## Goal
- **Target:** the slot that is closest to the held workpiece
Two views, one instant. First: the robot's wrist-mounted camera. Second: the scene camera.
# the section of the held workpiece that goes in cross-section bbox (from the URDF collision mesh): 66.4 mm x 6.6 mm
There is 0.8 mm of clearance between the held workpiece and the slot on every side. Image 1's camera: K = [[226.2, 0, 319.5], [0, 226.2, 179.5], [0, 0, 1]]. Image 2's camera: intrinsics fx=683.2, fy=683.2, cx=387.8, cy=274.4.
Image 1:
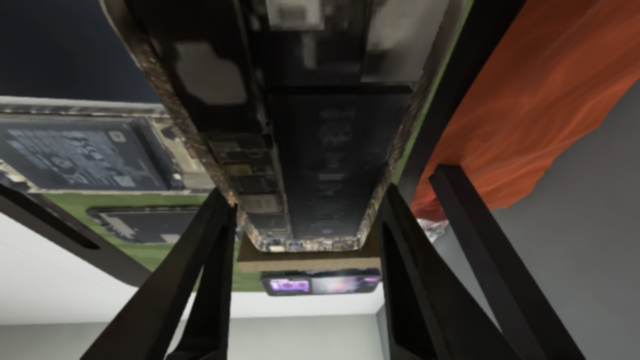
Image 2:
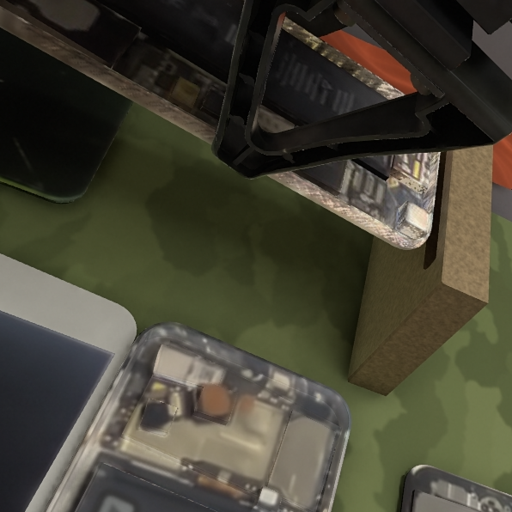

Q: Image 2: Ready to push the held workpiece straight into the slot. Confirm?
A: No. Tilt the held workpiece's back end 5 degrees down in the image and 4 degrees farther from the camera, pivoting on its leading end. Move the held workpiece 1.3 mm down in the image and 0.9 mm farther from the camera. Then slide it straight in.
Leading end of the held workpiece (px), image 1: [310, 247]
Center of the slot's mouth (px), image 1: [310, 246]
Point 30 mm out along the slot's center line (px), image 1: [308, 222]
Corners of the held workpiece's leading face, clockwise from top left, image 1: [267, 243], [352, 241], [353, 250], [266, 252]
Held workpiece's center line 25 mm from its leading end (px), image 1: [308, 231]
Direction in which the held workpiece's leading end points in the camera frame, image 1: [0.00, 0.59, 0.81]
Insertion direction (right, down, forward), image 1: [0.00, 0.68, 0.73]
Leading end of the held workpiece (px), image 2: [433, 185]
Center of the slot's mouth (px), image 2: [437, 191]
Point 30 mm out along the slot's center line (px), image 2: [357, 153]
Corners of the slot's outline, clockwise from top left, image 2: [449, 122], [435, 259], [422, 273], [438, 137]
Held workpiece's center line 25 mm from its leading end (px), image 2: [371, 147]
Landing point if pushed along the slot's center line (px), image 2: [439, 188]
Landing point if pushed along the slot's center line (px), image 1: [310, 248]
